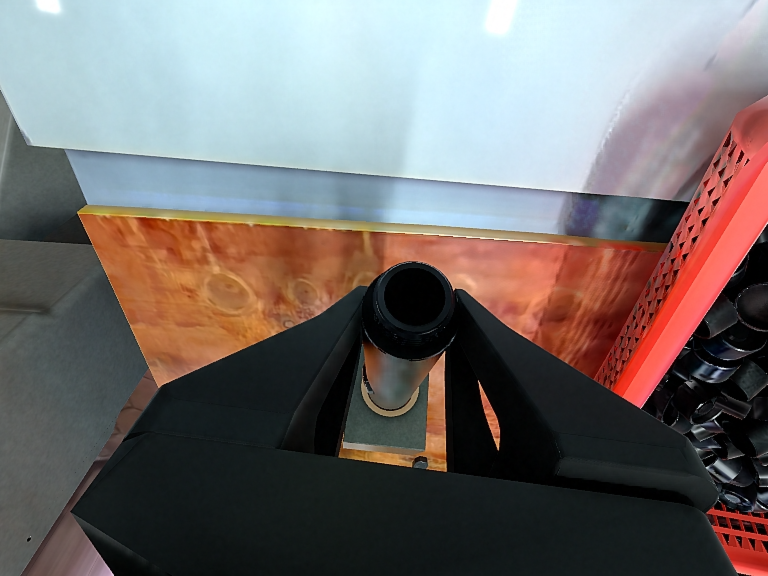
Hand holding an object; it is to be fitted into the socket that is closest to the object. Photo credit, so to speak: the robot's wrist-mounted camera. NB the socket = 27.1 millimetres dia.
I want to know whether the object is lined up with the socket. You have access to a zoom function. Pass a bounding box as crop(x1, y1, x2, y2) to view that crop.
crop(350, 310, 470, 430)
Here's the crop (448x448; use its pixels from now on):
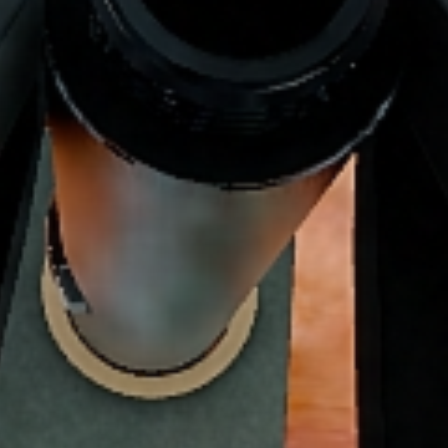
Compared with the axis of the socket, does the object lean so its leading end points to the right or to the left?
Right
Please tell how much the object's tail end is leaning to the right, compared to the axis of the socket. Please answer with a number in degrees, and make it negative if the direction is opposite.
-4
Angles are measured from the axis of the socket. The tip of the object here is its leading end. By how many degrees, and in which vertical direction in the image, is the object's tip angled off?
4° up
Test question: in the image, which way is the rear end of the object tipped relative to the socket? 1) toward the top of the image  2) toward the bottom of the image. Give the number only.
2
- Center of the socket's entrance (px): (150, 285)
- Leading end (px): (150, 284)
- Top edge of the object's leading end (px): (149, 199)
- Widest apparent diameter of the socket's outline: 180 px
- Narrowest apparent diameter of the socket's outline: 174 px
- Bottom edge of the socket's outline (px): (150, 377)
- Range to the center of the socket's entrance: 24.4 cm
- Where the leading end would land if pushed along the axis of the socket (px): (149, 285)
